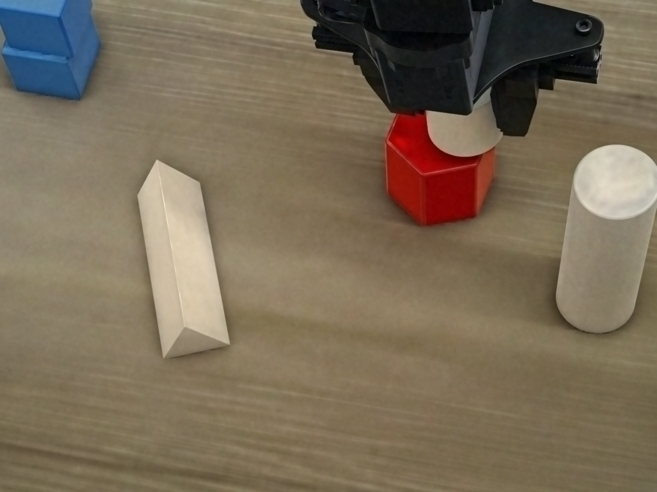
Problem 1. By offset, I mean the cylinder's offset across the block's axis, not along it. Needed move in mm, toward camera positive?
-1.9 mm
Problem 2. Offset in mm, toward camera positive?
1.9 mm
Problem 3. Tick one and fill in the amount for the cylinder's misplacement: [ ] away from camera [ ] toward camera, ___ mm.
Toward camera, 1.9 mm
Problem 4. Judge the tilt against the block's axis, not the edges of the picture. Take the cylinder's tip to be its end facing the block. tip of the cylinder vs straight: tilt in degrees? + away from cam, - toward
-4°
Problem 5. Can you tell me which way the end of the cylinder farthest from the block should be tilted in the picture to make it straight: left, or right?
Right
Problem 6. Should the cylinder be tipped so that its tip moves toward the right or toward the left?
Its tip should move toward the left.
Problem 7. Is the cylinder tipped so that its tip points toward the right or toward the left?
Its tip points toward the right.
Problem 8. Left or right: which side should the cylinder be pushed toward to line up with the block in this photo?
left
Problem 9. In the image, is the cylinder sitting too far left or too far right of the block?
Right
